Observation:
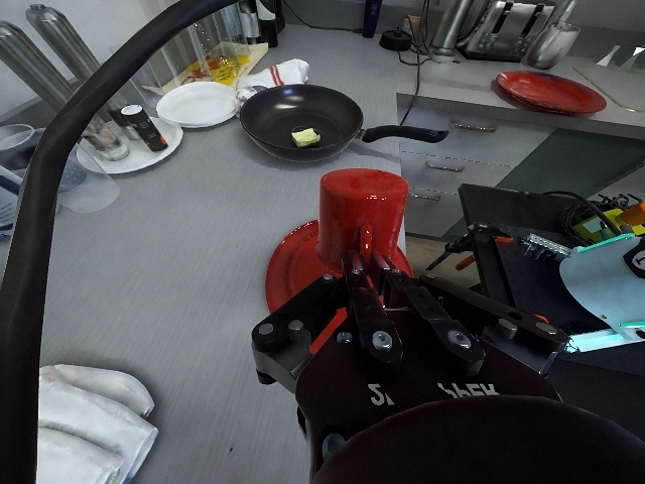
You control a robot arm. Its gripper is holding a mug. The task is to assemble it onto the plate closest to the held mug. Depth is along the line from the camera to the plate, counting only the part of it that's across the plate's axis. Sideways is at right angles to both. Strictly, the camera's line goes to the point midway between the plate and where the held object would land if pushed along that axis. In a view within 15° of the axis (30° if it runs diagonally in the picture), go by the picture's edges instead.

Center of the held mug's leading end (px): [355, 250]
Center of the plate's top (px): [342, 273]
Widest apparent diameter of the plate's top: 88 px
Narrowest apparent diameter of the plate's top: 81 px
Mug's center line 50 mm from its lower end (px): [359, 210]
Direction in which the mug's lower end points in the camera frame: [0.00, 0.82, 0.57]
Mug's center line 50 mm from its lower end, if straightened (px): [365, 224]
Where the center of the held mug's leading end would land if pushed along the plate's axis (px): [343, 280]
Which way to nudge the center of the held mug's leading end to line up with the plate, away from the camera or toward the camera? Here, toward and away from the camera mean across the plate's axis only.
Away
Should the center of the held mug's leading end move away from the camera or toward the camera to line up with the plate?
Away
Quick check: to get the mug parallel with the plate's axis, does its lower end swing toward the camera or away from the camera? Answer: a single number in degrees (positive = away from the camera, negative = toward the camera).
+23
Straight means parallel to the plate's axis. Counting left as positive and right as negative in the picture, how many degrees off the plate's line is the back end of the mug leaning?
12°
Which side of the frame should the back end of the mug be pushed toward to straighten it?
Right
